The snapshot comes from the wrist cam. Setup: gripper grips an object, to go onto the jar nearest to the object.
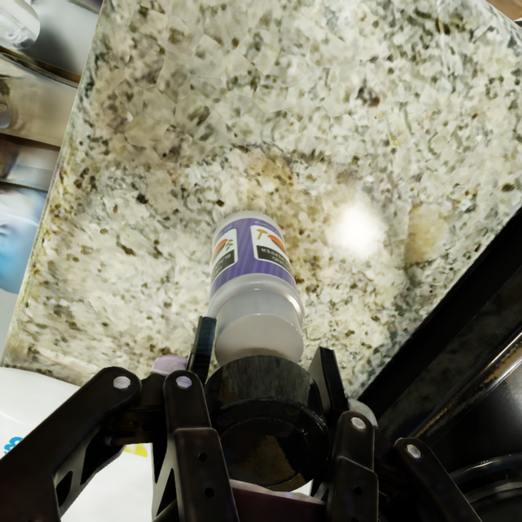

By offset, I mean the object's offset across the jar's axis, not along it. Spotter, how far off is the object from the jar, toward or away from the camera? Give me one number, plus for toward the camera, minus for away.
-1.8 mm
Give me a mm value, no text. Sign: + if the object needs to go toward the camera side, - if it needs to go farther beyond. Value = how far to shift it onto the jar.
1.8
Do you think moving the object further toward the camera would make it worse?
No
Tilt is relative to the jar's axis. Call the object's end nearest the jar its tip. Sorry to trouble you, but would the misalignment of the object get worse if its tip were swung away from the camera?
Yes
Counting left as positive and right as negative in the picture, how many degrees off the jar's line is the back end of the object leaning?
2°
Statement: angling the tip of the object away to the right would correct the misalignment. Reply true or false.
false
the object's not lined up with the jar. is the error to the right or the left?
to the left
